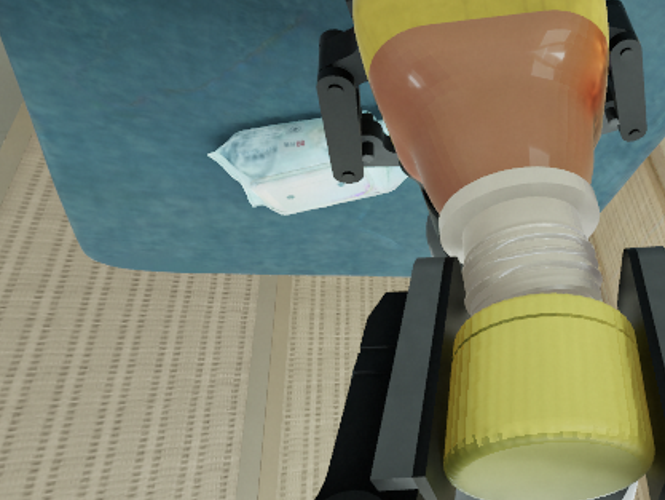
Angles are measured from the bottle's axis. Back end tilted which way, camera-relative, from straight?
Toward the camera.

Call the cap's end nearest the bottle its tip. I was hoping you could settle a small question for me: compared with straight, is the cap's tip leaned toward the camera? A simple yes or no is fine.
No

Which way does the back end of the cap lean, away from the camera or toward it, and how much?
Toward the camera, 12 degrees.

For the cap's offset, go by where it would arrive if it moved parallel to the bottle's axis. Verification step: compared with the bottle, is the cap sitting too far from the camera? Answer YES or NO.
NO

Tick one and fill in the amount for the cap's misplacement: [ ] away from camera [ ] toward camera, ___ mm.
Toward camera, 5.8 mm

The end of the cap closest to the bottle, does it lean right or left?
It leans right.
